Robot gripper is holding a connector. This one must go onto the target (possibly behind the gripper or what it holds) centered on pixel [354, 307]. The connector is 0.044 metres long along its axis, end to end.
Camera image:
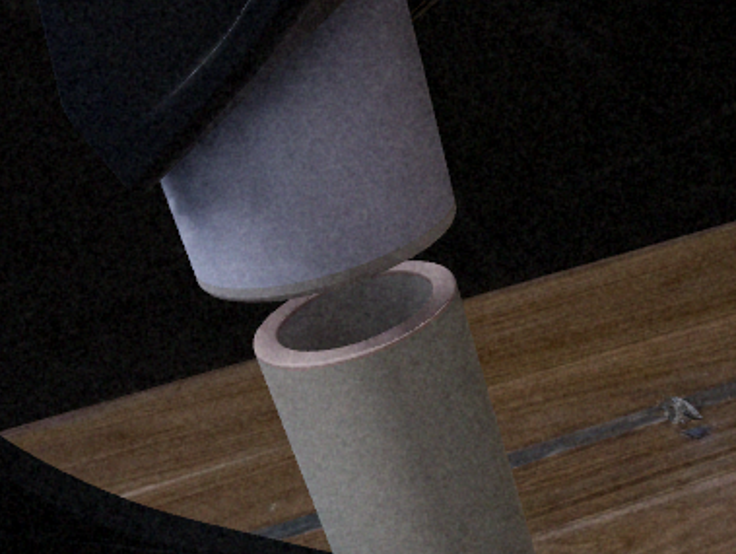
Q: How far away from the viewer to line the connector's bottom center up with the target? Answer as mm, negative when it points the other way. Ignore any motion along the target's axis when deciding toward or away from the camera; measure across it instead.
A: -3.4

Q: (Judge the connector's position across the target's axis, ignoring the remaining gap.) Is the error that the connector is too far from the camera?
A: Yes

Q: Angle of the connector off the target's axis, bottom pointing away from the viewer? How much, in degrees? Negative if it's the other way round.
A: +1.4

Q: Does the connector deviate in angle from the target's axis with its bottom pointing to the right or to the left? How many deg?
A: 1.7° left

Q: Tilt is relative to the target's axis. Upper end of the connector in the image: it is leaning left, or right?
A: right

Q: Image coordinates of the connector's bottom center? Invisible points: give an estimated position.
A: (331, 241)

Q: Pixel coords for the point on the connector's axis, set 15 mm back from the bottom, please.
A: (297, 131)

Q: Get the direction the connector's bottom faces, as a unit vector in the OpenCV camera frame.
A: [0.20, 0.92, 0.33]

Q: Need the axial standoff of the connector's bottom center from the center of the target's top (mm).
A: 8.4

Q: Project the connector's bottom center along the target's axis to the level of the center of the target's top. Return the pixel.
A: (350, 298)

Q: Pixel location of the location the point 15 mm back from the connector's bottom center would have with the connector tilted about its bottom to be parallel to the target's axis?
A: (294, 132)
